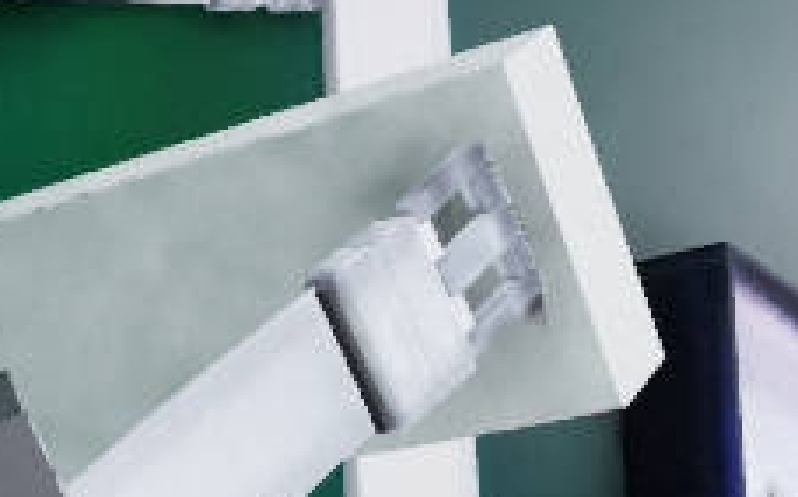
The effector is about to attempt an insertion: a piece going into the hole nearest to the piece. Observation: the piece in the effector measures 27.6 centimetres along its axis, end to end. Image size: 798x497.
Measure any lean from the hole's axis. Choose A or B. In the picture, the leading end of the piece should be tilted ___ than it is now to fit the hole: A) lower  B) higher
A

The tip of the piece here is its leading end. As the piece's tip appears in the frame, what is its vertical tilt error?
Tip tilted up

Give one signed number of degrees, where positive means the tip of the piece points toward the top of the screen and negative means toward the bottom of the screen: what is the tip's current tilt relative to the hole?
9

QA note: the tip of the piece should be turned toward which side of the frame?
Left

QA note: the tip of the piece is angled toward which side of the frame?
Right

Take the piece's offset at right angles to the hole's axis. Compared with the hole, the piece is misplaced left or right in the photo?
Right

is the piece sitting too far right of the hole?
yes

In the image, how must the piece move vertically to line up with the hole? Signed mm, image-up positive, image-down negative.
-6 mm
